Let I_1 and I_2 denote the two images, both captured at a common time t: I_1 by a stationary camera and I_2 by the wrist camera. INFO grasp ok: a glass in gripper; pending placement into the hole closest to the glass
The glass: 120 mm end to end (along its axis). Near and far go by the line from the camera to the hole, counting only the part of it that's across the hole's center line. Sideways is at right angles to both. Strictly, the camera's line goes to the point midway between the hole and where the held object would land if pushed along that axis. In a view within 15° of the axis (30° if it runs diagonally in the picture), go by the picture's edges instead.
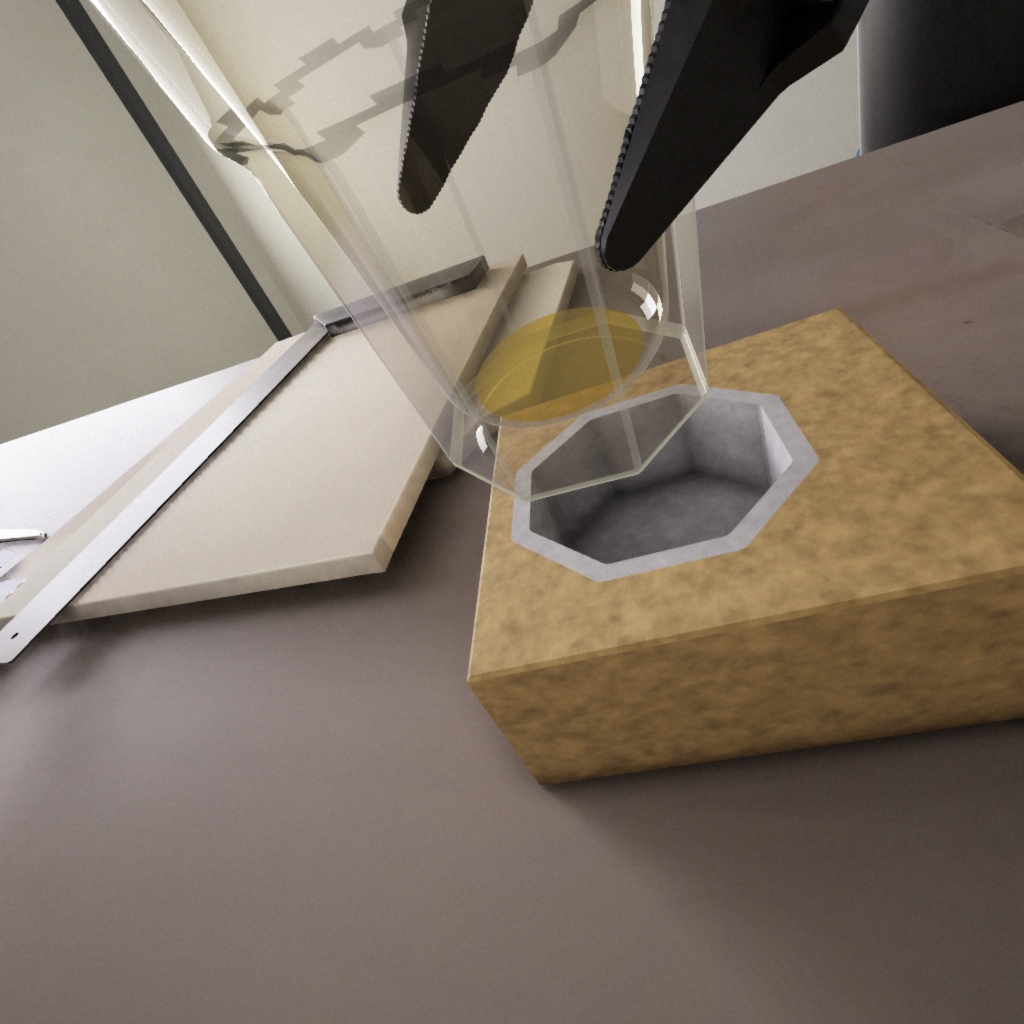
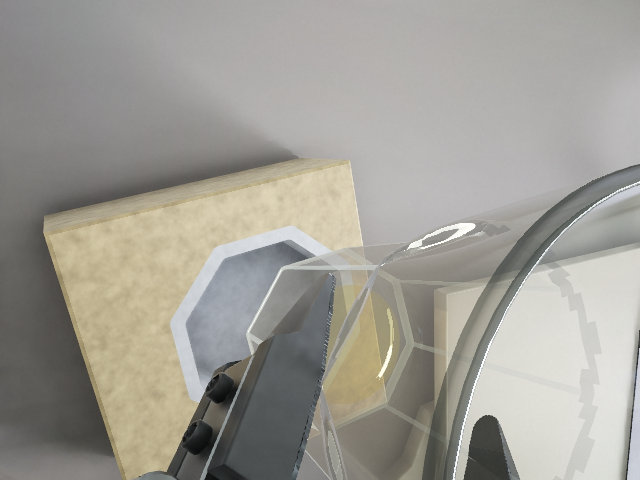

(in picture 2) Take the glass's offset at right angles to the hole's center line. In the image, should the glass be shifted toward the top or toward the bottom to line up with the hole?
Toward the bottom

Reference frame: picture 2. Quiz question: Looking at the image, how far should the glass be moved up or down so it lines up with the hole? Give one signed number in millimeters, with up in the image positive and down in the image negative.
-9.2 mm
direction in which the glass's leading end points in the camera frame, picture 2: [-0.40, 0.01, 0.92]

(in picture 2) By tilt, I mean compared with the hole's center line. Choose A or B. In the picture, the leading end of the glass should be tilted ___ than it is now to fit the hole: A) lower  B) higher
B

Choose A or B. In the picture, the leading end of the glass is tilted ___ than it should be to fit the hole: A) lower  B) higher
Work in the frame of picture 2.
A
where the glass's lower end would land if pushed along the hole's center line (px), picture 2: (303, 318)
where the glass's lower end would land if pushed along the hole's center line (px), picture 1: (598, 477)

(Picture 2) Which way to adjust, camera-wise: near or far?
Near.
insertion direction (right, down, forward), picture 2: [-0.46, -0.16, 0.87]
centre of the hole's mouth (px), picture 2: (274, 327)
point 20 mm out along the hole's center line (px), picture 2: (296, 344)
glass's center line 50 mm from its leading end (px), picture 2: (413, 368)
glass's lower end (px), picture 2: (333, 338)
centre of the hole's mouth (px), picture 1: (646, 466)

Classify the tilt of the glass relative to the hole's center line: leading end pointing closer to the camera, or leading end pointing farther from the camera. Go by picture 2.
farther
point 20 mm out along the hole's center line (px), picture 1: (626, 400)
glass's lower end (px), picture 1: (571, 401)
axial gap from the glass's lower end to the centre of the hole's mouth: 23.7 mm
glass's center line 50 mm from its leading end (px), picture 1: (496, 192)
